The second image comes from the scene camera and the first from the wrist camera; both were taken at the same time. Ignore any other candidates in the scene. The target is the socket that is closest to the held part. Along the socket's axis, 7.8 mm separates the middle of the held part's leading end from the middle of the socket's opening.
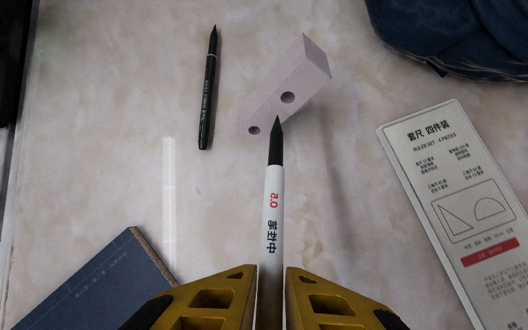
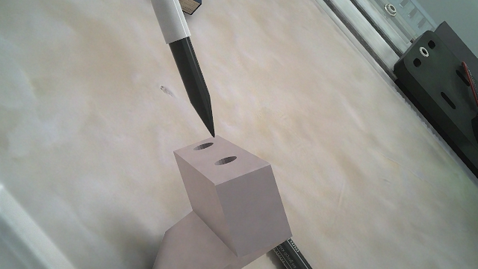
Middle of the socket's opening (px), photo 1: [287, 97]
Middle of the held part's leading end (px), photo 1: [277, 114]
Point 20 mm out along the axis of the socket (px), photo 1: [288, 119]
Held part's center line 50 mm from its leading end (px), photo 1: [274, 186]
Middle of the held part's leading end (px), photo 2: [214, 137]
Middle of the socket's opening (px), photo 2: [225, 160]
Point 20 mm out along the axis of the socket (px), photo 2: [209, 111]
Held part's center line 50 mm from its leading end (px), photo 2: [169, 14]
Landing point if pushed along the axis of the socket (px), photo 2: [220, 156]
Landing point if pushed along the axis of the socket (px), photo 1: [277, 106]
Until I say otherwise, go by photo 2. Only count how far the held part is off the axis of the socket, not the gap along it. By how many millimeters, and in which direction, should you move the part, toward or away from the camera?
9.3 mm toward the camera
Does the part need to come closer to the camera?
Yes.
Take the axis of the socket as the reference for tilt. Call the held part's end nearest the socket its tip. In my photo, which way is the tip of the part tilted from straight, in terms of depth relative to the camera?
Toward the camera
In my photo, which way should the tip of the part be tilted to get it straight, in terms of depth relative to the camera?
Away from the camera
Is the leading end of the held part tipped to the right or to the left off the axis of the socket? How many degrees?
Right, 2 degrees
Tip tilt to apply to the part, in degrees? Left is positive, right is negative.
+2°
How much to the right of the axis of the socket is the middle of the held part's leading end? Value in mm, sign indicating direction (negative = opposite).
-1.4
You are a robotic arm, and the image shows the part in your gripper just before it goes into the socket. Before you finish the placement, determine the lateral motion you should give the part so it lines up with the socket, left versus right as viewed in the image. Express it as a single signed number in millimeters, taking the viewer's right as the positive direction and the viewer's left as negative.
+1.4 mm
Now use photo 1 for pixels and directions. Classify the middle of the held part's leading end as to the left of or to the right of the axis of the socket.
Left
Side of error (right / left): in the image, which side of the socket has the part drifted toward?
Left
